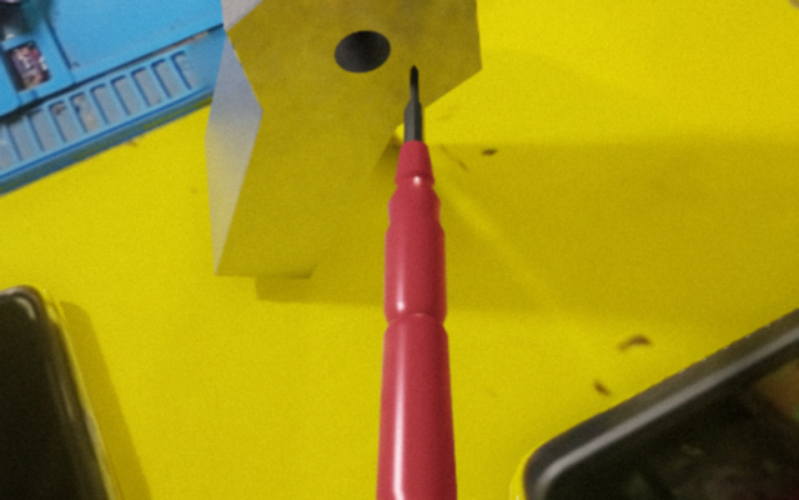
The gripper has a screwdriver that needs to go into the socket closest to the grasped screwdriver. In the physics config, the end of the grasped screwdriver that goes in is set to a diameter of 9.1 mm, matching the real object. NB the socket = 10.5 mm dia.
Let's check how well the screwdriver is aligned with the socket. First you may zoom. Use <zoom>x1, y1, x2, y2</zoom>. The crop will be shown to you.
<zoom>260, 0, 490, 230</zoom>
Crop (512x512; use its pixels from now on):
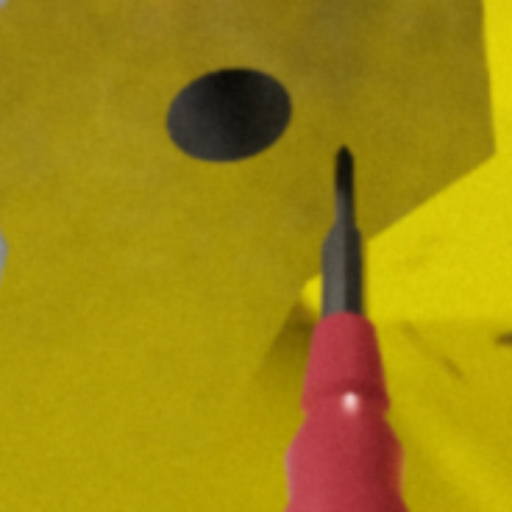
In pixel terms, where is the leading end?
[343, 144]
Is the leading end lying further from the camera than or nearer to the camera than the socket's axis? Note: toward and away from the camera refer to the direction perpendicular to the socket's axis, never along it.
Further
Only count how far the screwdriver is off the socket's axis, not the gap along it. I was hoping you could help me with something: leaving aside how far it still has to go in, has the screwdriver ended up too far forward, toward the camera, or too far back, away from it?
back
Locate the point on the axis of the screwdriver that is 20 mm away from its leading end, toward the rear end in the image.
[345, 332]
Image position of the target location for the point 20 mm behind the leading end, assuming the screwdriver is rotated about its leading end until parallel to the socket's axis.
[392, 326]
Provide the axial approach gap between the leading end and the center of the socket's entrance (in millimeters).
2.0
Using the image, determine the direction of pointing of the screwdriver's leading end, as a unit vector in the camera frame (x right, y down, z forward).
[0.00, -0.86, 0.51]
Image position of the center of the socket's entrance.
[229, 116]
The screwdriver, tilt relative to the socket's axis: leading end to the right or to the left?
Right
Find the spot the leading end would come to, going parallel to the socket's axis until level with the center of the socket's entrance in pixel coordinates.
[339, 127]
